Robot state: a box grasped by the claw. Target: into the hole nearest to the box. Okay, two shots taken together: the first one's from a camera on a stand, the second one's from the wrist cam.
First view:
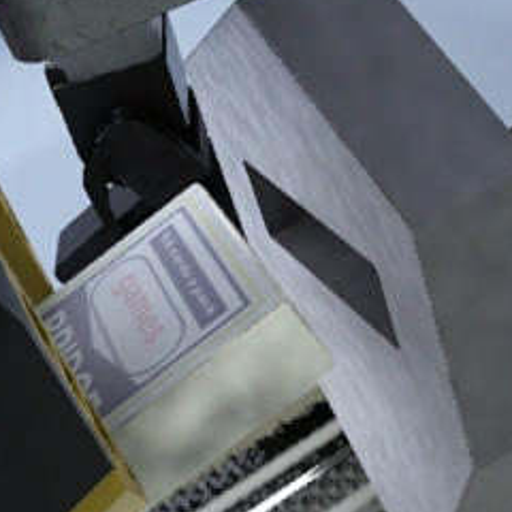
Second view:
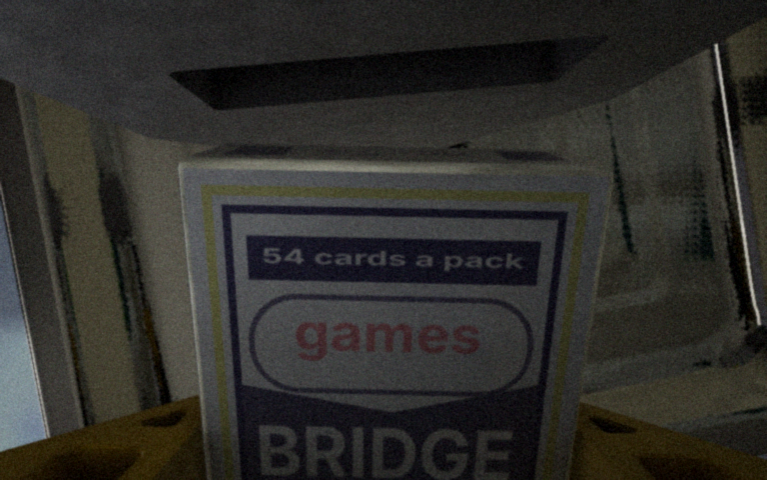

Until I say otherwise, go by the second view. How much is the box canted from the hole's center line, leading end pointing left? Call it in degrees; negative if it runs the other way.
-7
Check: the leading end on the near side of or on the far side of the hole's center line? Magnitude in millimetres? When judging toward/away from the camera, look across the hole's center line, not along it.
2 mm to the near side
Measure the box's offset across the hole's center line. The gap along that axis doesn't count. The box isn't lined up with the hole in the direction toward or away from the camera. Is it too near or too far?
Too near
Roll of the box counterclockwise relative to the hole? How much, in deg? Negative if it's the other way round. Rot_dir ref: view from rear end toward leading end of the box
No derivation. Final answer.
2
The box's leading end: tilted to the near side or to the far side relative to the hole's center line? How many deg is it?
15 deg to the near side
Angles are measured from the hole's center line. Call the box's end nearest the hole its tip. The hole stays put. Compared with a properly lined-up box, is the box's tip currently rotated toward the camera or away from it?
The tip is rotated 15° toward the camera.
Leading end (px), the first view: [263, 265]
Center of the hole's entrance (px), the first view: [315, 248]
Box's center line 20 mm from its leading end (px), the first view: [183, 327]
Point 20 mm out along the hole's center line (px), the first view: [229, 295]
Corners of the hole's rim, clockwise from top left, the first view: [241, 157], [376, 266], [401, 352], [268, 234]
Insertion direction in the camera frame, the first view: [0.86, -0.47, 0.21]
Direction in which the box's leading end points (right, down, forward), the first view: [0.79, -0.61, -0.03]
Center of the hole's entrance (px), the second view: [388, 77]
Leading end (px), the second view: [394, 153]
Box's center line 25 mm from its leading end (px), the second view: [390, 315]
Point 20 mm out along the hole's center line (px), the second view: [400, 214]
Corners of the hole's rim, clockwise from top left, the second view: [164, 72], [613, 34], [555, 81], [215, 110]
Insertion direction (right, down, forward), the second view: [-0.09, -1.00, -0.02]
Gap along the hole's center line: 11 mm
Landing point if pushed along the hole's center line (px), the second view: [387, 72]
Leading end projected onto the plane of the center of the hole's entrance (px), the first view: [312, 238]
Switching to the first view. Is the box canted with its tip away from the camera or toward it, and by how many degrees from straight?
Tip toward the camera, 14°
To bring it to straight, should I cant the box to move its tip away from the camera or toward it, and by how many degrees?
Tip away from the camera, 14°
